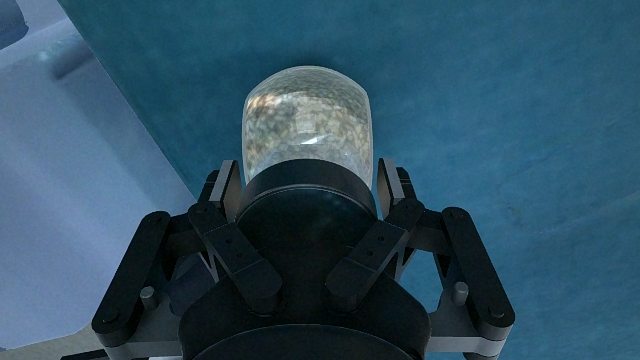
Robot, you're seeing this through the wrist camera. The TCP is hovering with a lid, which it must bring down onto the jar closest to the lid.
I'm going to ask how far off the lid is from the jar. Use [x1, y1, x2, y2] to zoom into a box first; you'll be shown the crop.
[120, 50, 380, 310]
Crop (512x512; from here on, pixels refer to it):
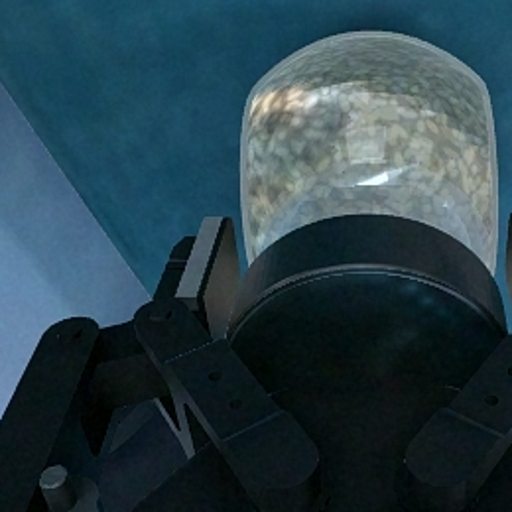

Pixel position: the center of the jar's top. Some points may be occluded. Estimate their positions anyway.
(372, 311)

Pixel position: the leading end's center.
(369, 325)

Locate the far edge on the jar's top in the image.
(372, 395)

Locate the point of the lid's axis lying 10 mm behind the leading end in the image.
(368, 353)

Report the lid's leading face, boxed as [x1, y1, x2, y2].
[233, 211, 503, 418]

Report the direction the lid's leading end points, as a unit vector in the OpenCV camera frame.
[-0.01, -0.59, 0.81]

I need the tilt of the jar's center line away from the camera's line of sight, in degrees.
40°

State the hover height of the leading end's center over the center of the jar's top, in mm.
8.4 mm

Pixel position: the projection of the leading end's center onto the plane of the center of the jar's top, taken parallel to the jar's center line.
(369, 303)

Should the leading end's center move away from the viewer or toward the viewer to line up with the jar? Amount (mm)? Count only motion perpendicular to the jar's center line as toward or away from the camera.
away, 2.6 mm

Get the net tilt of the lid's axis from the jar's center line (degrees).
1°
